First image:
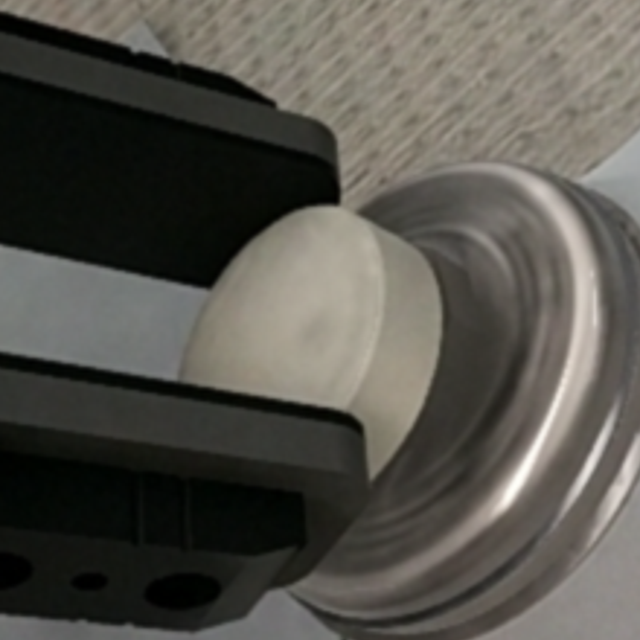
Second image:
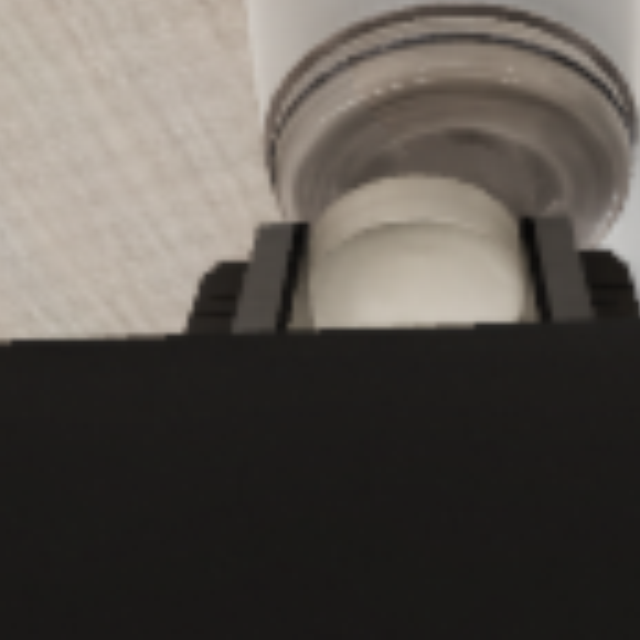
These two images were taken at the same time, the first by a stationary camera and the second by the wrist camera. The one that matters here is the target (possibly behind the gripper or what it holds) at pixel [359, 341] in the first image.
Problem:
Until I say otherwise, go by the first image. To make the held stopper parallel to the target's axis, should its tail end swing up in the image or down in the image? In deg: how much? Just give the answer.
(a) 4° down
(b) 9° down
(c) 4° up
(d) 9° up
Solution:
c
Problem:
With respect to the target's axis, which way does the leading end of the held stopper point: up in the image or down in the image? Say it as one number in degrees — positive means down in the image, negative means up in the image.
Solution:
-4
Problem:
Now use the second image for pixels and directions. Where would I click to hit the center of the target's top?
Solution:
(456, 231)
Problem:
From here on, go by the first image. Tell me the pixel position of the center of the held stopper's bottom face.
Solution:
(333, 373)
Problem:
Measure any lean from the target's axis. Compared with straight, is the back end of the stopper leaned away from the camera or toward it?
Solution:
Away from the camera
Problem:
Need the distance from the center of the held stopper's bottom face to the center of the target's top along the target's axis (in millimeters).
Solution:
4.2
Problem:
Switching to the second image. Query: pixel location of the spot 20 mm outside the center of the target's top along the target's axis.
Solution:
(463, 346)
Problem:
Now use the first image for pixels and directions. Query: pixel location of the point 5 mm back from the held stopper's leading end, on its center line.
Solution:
(296, 355)
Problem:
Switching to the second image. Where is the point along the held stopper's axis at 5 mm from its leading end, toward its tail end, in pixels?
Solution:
(416, 281)
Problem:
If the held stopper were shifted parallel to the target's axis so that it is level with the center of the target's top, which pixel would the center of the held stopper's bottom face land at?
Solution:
(415, 232)
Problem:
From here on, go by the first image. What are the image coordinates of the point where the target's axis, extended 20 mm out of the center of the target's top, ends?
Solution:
(220, 257)
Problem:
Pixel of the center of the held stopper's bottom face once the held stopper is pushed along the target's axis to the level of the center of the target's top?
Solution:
(361, 389)
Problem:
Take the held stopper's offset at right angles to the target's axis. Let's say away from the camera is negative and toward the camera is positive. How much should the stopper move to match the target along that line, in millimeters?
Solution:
-4.3 mm
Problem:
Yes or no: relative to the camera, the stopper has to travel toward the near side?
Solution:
No
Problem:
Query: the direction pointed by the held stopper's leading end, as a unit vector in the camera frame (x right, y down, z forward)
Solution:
[0.63, 0.38, 0.68]
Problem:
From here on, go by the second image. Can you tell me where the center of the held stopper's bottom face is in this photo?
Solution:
(416, 255)
